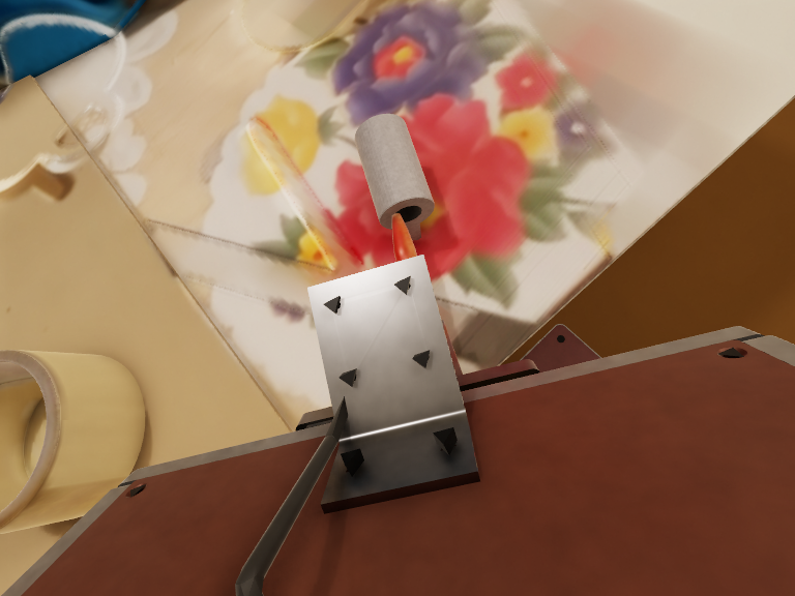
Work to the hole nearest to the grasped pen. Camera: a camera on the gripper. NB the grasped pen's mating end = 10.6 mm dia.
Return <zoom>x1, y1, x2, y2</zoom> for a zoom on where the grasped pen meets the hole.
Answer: <zoom>330, 170, 440, 280</zoom>
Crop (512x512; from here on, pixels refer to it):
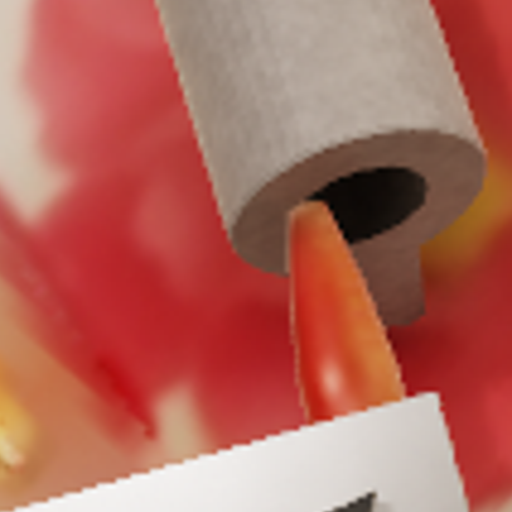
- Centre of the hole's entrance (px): [359, 207]
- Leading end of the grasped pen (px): [307, 212]
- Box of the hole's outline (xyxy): [292, 166, 427, 246]
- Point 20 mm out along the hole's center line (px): [412, 365]
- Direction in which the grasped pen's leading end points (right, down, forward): [-0.22, -0.94, 0.27]
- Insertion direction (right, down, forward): [-0.28, -0.91, 0.30]
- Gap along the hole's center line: 1.3 mm
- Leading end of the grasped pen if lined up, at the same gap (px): [363, 217]
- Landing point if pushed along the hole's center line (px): [304, 202]
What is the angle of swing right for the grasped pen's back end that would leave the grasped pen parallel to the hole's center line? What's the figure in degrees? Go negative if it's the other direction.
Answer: +4
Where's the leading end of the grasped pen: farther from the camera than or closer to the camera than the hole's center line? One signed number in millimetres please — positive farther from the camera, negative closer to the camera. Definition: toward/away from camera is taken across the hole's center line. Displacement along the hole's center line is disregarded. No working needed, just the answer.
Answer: -5.2
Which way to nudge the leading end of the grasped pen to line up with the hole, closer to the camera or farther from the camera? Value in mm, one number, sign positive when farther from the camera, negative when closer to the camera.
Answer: +5.2
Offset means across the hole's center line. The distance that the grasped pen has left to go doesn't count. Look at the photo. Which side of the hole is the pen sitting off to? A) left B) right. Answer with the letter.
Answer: A
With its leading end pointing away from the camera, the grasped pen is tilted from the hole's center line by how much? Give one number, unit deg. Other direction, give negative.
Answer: -2
